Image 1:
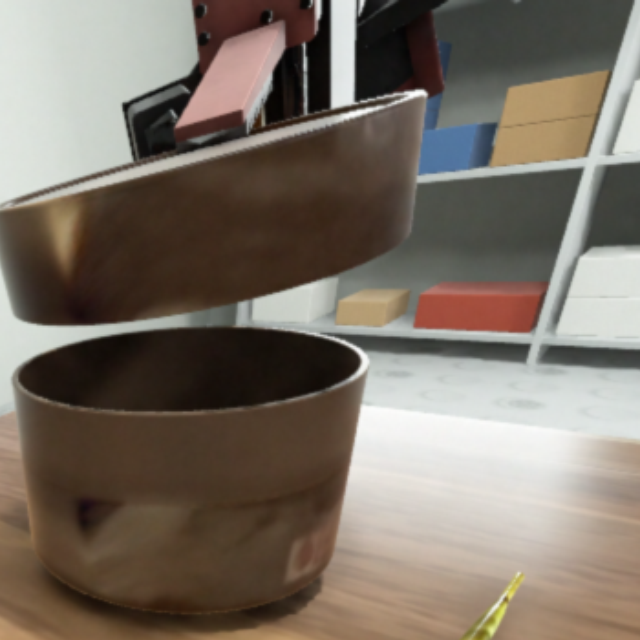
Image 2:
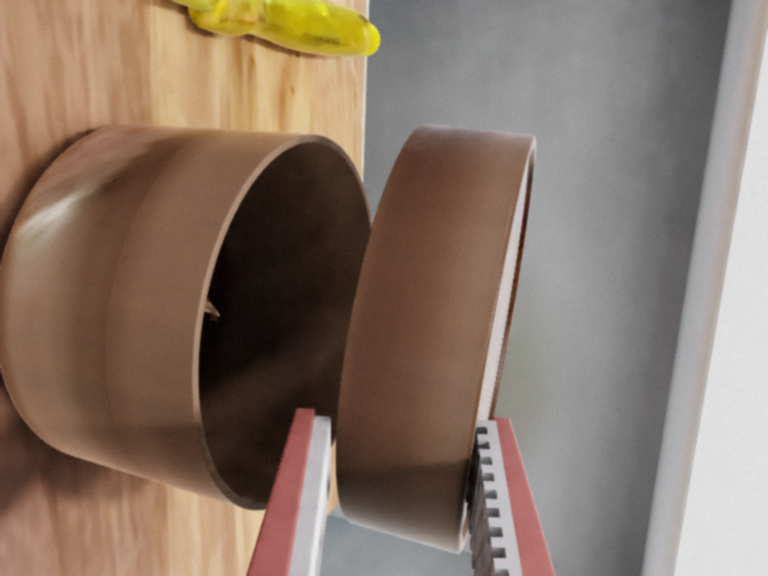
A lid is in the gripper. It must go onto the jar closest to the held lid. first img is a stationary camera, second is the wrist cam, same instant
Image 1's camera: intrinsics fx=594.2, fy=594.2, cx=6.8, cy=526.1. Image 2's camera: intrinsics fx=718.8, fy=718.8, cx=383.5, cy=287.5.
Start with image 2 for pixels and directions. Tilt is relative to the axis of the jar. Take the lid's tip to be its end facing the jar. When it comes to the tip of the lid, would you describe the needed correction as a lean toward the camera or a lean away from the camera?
Away

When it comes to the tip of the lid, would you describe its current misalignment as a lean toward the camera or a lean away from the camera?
Toward

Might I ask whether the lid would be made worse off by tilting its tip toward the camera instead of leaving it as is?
Yes

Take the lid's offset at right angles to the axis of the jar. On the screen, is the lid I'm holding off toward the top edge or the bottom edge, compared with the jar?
top

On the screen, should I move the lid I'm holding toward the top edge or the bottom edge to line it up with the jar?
bottom

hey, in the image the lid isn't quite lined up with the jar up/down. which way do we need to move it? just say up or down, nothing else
down
